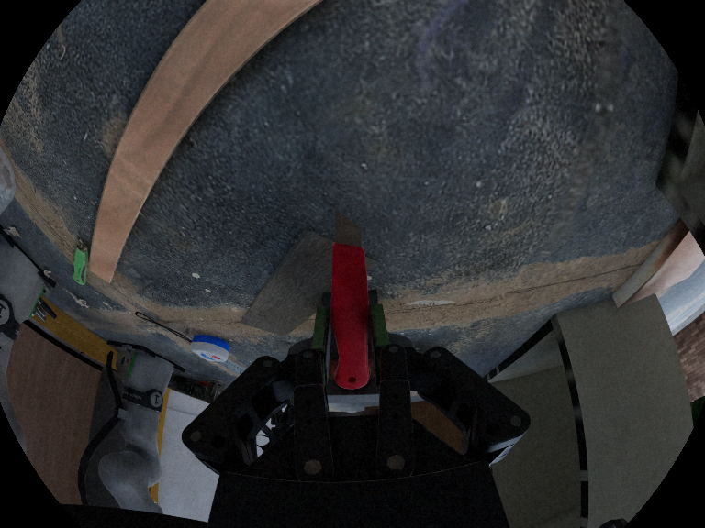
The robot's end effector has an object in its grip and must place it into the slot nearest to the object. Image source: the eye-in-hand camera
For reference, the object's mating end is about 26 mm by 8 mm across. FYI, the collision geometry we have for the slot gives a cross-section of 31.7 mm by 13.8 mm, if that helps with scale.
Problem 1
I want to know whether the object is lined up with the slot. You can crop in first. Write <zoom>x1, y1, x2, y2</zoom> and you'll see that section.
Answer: <zoom>240, 260, 420, 440</zoom>
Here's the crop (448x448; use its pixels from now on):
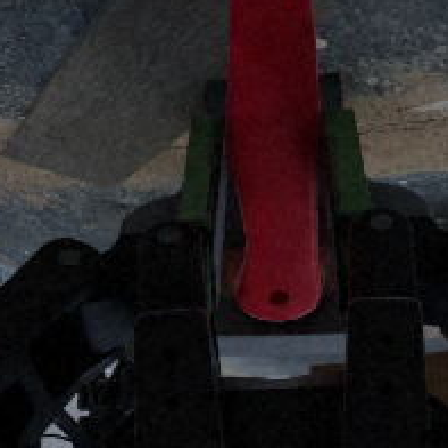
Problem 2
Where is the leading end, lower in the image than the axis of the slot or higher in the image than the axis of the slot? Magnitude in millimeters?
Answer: Lower, 14.5 mm
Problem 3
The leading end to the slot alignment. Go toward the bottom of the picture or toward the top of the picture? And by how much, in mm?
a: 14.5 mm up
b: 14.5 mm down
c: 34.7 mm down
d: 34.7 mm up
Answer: a
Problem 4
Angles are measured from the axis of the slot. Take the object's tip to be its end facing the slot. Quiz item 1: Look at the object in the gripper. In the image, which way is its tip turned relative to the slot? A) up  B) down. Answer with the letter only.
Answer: B
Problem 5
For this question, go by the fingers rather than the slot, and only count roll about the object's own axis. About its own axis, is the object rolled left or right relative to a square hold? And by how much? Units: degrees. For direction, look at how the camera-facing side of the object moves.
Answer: 0°
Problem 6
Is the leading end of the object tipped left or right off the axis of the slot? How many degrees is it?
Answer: 0°
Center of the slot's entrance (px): [277, 271]
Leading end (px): [279, 313]
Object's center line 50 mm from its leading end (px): [274, 206]
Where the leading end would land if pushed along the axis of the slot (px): [279, 314]
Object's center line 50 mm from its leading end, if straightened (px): [272, 276]
